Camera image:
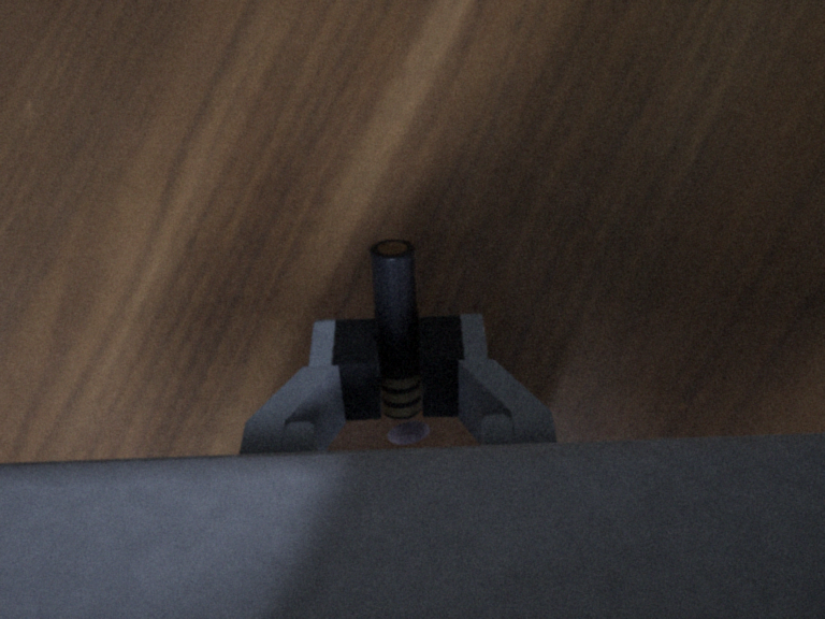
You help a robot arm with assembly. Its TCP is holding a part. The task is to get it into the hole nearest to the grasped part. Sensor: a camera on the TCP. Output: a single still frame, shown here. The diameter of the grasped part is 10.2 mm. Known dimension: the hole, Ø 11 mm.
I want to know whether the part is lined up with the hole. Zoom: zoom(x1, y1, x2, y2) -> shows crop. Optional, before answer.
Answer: zoom(250, 230, 540, 520)
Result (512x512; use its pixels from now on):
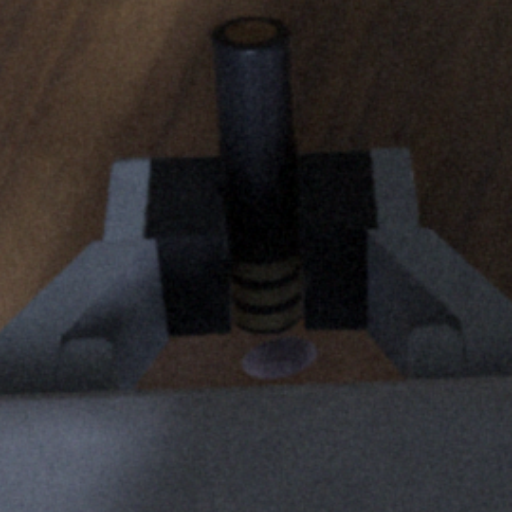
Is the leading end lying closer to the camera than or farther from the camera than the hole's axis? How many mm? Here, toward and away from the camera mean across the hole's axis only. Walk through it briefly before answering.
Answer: Leading end at (267, 319), hole at (279, 357)
Gap along the axis ≈ 8.6 mm
Pushed straight in, it lands at (278, 372)
Its miss has a component of 14.0 px closer to the camera
Scale that way ≈ 3.59 px/mm
Offset = 14.0 / 3.59 = 3.9 mm
So: 3.9 mm closer
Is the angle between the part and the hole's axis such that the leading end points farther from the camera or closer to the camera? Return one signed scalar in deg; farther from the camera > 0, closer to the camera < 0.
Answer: +8
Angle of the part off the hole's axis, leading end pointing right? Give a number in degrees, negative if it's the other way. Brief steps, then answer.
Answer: Leading end at (267, 319)
30 mm back along its center line: (256, 133)
If it were straight, that would be at (226, 123)
The difference has a component of 27.4 px right
At about 7.65 px/mm, that's 27.4 / 7.65 = 3.6 mm
Its tail end leans asin(3.6 / 30) = 7° that way, so its leading end points left
So: -7
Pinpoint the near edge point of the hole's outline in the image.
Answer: (283, 377)
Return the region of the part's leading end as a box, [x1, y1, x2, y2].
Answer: [231, 298, 303, 342]
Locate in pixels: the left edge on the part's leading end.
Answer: (231, 323)
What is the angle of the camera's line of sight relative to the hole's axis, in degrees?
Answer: 60
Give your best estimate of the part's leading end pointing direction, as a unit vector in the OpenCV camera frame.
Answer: [0.04, 0.87, 0.50]
